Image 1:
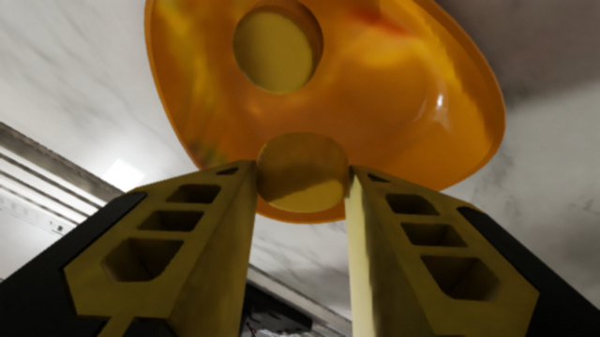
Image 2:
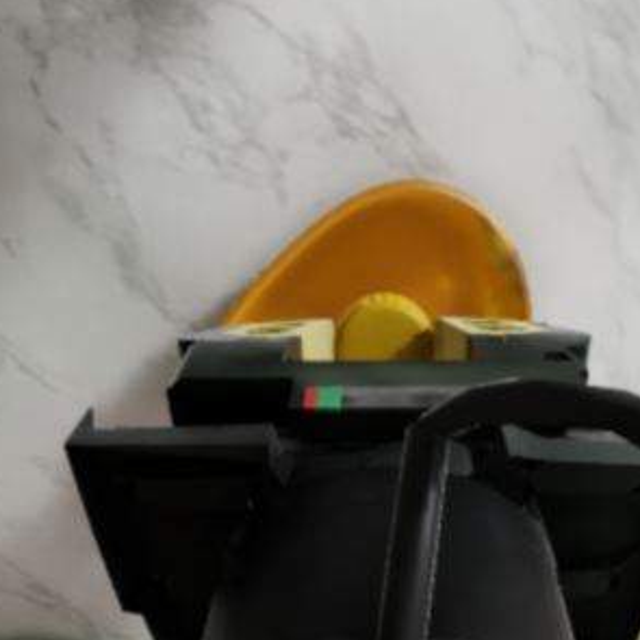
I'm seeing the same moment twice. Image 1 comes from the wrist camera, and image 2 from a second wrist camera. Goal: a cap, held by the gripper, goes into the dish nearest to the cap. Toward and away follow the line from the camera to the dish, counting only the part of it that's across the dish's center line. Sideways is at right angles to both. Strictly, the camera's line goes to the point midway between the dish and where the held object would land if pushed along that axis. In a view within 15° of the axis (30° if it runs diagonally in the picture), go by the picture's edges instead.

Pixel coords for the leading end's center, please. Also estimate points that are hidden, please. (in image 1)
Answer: (303, 162)
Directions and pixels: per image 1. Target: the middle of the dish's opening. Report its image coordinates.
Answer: (305, 131)
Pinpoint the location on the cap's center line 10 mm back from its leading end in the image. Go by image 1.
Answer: (302, 187)
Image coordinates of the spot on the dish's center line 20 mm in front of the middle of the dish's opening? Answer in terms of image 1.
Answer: (291, 174)
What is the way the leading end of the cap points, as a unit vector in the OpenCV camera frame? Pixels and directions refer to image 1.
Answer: [0.04, -0.81, 0.59]
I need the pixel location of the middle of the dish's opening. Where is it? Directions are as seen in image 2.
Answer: (382, 357)
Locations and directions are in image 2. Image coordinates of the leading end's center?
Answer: (383, 341)
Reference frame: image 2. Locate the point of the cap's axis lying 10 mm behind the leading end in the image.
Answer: (383, 351)
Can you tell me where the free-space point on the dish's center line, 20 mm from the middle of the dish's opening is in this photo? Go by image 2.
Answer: (395, 386)
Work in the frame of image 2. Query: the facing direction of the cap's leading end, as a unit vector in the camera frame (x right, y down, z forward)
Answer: [0.02, -0.31, 0.95]
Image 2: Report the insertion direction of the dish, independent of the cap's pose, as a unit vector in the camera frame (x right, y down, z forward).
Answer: [-0.16, -0.44, 0.88]
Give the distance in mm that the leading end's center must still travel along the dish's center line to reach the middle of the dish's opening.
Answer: 6.0 mm
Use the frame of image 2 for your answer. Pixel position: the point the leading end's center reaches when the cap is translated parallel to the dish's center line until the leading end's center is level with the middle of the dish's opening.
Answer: (380, 334)
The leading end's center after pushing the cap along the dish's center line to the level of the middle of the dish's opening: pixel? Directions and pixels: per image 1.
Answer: (306, 150)
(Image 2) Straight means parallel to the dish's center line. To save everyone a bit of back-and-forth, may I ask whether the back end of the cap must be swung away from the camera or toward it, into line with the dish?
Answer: Away
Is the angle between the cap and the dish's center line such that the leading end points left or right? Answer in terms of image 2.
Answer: Right
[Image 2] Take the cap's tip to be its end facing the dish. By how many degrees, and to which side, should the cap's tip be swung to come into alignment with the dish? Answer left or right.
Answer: 7 degrees, left
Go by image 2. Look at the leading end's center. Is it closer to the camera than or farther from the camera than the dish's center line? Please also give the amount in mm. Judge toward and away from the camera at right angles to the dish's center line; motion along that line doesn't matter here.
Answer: Closer, 8.1 mm
